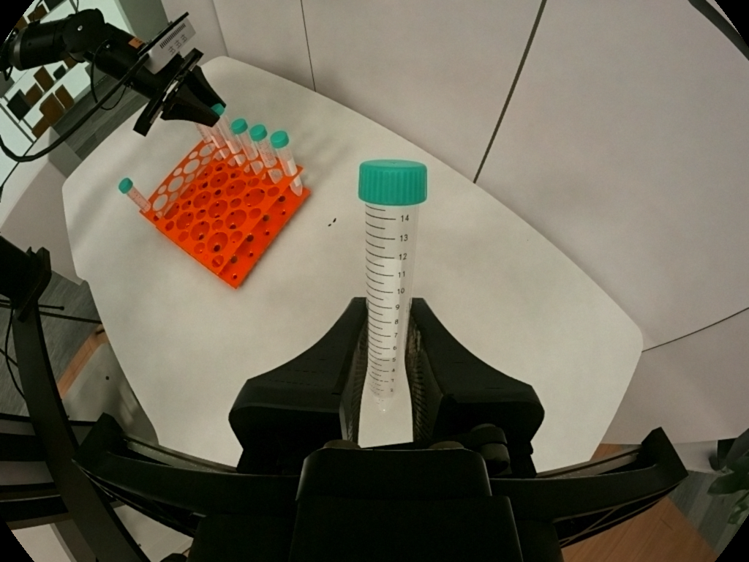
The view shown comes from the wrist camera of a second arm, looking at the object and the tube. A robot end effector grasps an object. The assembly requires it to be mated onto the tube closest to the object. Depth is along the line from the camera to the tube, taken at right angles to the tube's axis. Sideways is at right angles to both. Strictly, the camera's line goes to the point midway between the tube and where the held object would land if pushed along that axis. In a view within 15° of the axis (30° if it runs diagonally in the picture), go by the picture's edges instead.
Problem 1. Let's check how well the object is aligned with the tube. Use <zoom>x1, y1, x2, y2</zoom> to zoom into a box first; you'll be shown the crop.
<zoom>170, 60, 270, 160</zoom>
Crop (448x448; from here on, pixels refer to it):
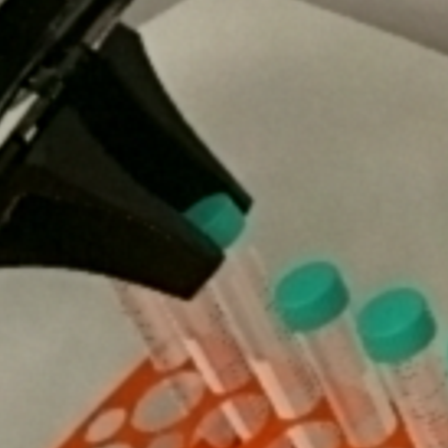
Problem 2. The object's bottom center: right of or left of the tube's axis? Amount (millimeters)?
1.0 mm left
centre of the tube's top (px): (231, 262)
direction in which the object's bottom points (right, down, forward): [0.17, 0.35, 0.92]
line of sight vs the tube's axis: 60 deg
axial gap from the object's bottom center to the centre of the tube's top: 7.6 mm
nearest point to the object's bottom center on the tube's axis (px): (222, 244)
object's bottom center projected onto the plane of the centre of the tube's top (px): (225, 258)
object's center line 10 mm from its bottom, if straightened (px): (204, 215)
